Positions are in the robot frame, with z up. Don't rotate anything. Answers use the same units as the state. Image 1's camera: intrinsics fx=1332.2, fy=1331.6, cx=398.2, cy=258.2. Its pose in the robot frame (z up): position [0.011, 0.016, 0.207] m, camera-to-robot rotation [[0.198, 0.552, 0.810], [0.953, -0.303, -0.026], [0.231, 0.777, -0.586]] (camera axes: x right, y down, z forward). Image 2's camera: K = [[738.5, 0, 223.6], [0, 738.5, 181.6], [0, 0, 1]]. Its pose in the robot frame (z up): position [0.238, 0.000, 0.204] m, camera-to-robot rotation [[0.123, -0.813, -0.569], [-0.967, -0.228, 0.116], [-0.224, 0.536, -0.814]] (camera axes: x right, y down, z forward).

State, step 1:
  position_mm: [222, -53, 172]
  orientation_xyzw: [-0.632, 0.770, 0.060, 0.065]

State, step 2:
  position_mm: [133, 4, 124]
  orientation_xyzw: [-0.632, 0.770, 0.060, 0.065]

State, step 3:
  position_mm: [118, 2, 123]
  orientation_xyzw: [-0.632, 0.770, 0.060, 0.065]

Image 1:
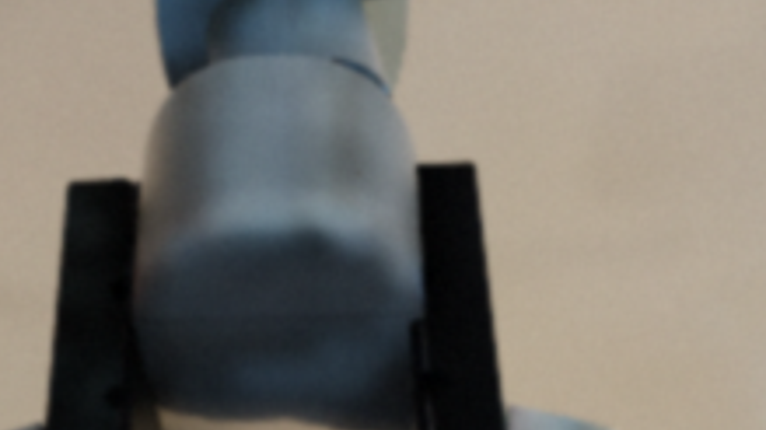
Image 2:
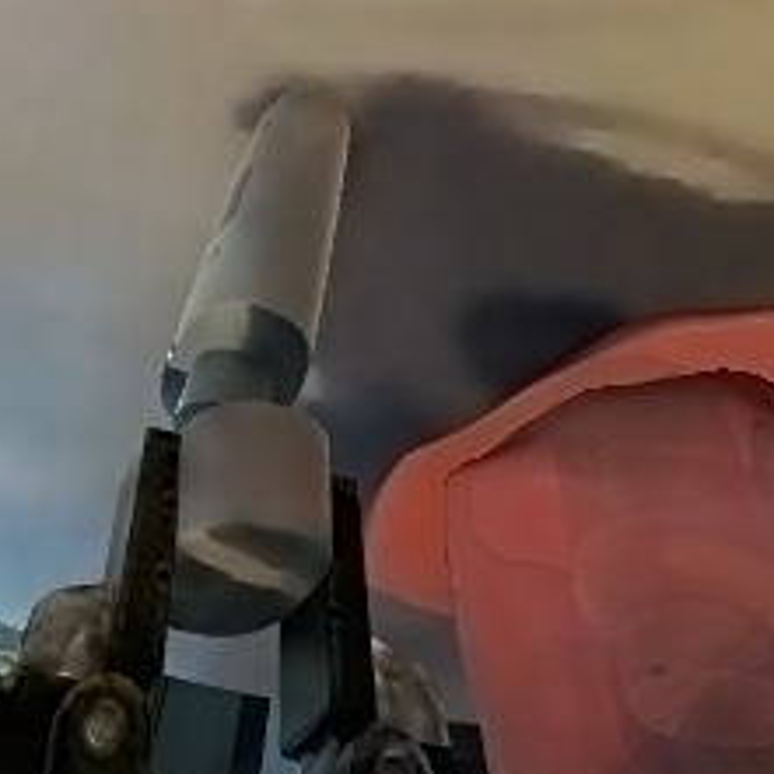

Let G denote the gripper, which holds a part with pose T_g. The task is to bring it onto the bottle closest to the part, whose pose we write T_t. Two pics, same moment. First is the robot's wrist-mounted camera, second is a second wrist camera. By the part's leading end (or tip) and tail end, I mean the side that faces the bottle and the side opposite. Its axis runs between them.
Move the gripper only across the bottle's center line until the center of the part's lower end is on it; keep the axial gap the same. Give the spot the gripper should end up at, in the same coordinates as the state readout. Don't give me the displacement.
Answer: [115, 7, 123]

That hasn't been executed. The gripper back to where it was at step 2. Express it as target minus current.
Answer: [15, 2, 1]

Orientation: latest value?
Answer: [-0.632, 0.770, 0.060, 0.065]
